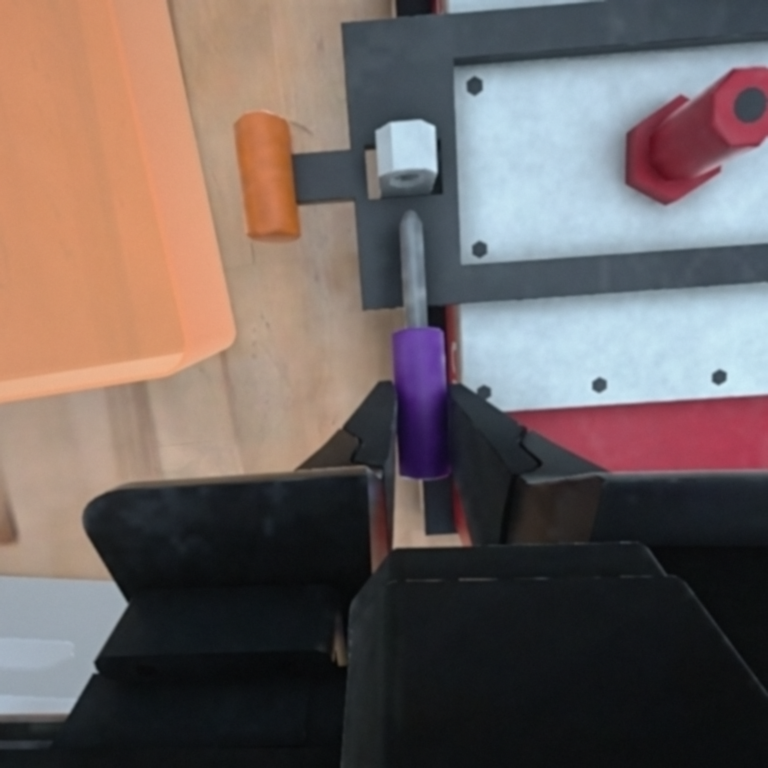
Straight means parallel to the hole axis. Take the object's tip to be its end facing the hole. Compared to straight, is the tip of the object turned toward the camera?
No
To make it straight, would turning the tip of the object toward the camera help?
Yes
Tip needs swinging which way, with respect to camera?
Toward the camera.
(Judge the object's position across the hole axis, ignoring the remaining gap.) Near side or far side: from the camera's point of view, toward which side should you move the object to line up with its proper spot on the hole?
Far side
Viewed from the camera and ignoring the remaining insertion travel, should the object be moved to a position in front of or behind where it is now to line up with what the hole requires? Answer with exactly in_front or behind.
behind
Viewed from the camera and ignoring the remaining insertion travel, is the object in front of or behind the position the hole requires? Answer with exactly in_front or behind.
in_front
